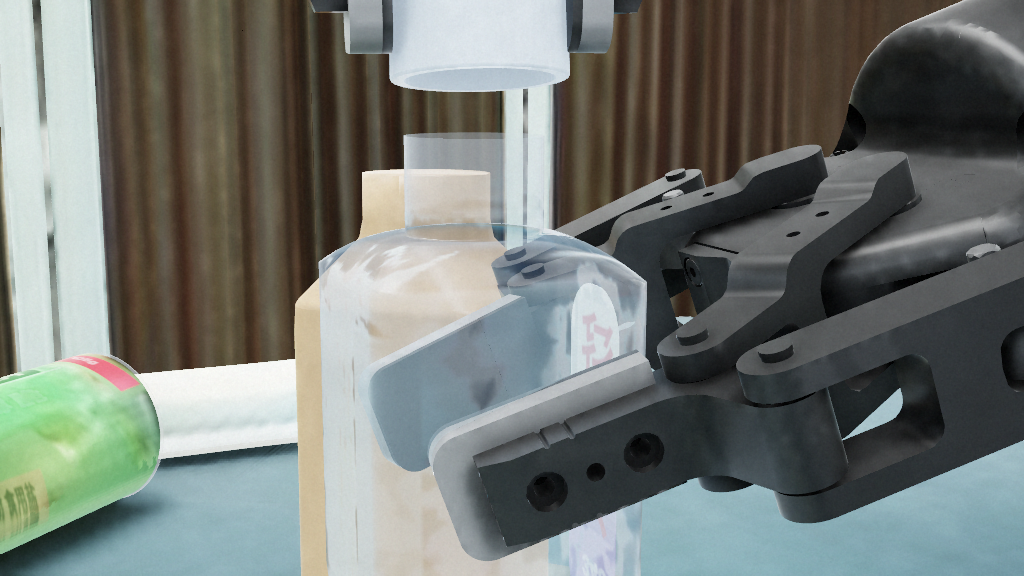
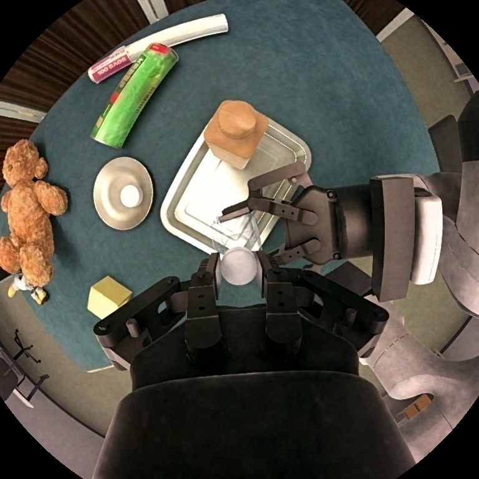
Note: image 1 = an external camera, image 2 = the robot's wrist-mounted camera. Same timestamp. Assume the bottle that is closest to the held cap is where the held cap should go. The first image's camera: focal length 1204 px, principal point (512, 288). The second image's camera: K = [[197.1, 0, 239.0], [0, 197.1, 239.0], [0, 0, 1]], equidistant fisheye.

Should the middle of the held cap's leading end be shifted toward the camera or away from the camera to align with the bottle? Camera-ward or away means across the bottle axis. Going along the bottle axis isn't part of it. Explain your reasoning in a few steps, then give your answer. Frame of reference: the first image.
The first image: leading end at (480, 79), bottle at (473, 230)
The second image: leading end at (238, 263), bottle at (237, 245)
Let g be the gap along the axis, d the offset away from the first image's camera, and s the offset to the right in the first image
s ≈ 1.2 mm
In the first image it looks 24.6 mm out along the axis: 0.99 g + 0.12 d = 24.6
In the second image it looks 15.2 mm out along the axis: 0.29 g - 0.94 d + 0.19 s = 15.2
Solving: g = 25.8 mm, d = -8.0 mm
Answer: away
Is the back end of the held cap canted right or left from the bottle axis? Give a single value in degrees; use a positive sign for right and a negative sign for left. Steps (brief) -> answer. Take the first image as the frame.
Leading end at (480, 79)
10 mm back along its center line: (478, 18)
If it were straight, that would be at (479, 17)
The difference has a component of 1.6 px left
At about 6.16 px/mm, that's 1.6 / 6.16 = 0.3 mm
Its back end leans asin(0.3 / 10) = 2° that way, so its leading end points right
Answer: -2
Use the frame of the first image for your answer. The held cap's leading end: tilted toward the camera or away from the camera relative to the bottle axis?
toward
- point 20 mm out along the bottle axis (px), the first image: (473, 114)
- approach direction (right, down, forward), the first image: [0.00, 0.99, 0.17]
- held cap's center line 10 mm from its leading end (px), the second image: (238, 266)
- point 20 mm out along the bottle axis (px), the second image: (238, 251)
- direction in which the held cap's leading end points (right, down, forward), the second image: [-0.03, -0.12, 0.99]
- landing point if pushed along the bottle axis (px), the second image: (237, 253)
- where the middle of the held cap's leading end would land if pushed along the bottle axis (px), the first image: (480, 236)
